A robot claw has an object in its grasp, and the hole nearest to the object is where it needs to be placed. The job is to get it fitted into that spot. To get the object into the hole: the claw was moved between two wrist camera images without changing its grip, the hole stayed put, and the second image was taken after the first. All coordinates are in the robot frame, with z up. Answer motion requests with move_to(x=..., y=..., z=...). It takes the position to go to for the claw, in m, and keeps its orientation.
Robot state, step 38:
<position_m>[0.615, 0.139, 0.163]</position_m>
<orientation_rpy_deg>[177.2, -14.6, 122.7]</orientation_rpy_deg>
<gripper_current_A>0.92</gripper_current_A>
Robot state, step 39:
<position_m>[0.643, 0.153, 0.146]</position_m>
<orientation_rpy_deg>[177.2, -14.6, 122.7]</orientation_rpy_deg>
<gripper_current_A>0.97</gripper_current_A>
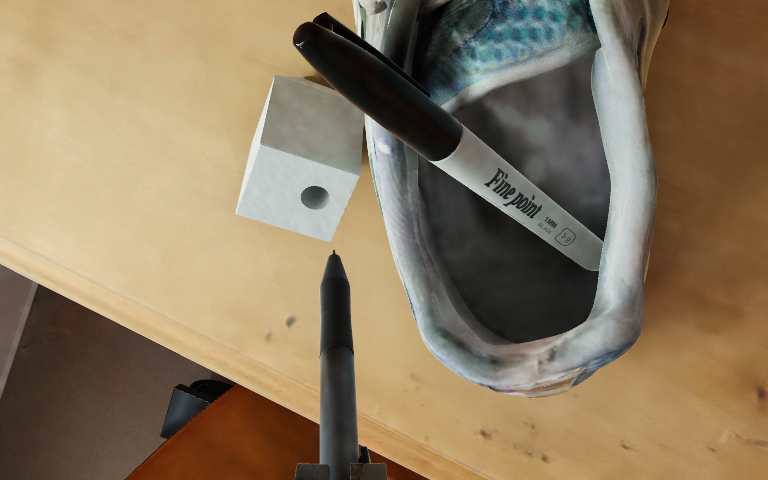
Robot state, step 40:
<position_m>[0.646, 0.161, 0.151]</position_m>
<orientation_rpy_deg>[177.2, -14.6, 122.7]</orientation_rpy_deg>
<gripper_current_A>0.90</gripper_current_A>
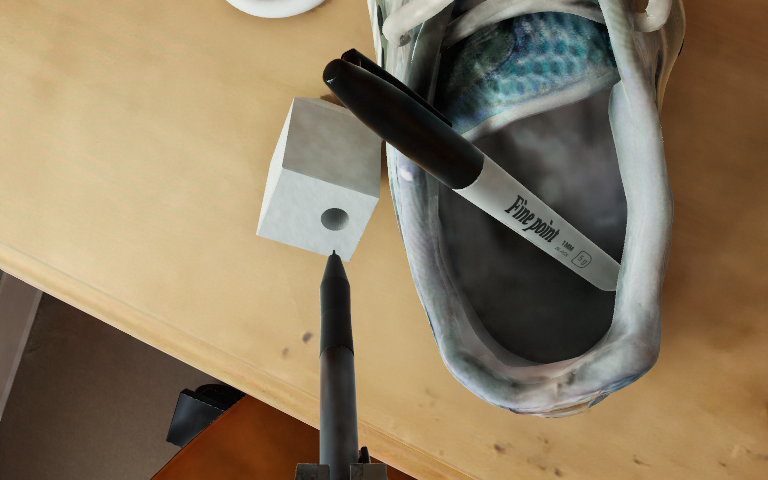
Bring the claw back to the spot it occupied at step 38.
move_to(x=0.615, y=0.139, z=0.163)
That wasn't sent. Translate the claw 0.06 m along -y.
move_to(x=0.646, y=0.101, z=0.151)
